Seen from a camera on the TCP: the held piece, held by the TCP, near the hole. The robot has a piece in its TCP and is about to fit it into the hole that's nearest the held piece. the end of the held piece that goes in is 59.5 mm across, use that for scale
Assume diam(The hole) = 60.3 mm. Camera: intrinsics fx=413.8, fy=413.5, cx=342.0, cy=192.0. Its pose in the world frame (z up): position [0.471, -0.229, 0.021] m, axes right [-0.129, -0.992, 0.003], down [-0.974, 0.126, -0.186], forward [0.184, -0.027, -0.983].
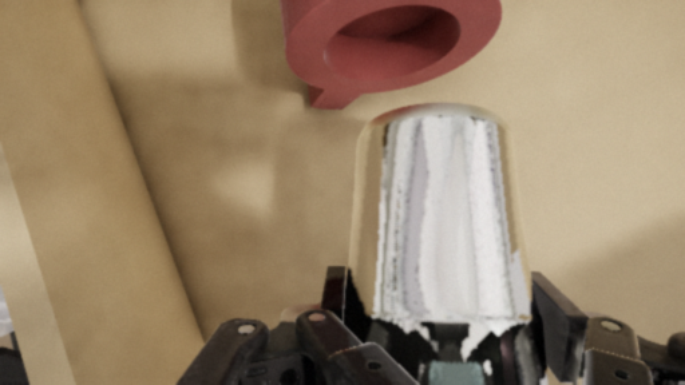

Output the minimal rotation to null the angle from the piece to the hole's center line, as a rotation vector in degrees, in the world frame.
[0, -3, 9]

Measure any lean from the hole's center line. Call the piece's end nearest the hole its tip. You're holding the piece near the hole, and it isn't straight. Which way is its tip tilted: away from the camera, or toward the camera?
away

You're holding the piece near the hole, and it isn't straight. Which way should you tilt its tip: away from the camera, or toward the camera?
toward

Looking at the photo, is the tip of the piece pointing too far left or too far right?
It's pointing too far right.

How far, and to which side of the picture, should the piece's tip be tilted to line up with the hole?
8° to the left

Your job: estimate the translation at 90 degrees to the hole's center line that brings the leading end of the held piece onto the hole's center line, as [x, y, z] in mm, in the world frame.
[0.0, 7.4, -14.1]

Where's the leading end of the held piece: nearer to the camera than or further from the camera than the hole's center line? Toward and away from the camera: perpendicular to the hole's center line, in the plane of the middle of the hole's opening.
nearer

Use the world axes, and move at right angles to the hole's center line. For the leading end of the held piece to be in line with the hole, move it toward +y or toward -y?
+y

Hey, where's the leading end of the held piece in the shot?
(431, 129)

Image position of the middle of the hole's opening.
(391, 48)

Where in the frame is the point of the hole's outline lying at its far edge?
(397, 77)

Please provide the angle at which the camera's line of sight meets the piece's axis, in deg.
68°

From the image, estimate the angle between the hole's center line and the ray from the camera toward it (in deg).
62°

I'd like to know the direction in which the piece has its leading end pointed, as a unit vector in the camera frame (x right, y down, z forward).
[0.02, -0.97, 0.23]

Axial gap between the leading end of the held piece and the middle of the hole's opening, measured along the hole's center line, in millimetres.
44 mm

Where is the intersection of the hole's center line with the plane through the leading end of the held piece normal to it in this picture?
(407, 143)

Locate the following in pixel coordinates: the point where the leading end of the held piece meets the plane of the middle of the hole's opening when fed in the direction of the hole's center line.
(413, 28)

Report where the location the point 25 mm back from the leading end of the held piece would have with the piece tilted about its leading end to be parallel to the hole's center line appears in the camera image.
(442, 192)

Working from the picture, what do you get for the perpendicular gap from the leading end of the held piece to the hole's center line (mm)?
16 mm
